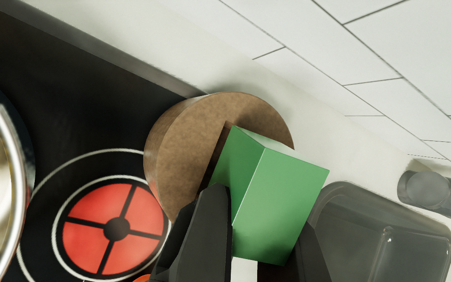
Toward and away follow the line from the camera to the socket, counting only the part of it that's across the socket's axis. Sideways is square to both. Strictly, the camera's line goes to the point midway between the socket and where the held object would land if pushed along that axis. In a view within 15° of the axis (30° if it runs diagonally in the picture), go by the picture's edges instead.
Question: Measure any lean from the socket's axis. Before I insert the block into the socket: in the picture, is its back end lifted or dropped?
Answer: Dropped
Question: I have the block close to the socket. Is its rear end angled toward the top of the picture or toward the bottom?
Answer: Bottom
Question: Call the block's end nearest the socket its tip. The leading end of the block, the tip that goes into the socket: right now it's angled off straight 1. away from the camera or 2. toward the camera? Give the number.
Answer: 1
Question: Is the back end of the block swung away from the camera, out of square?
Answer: No
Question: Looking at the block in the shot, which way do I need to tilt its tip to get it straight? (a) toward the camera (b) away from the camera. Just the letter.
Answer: a
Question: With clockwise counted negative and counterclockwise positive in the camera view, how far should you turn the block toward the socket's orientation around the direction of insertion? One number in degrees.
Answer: -4°
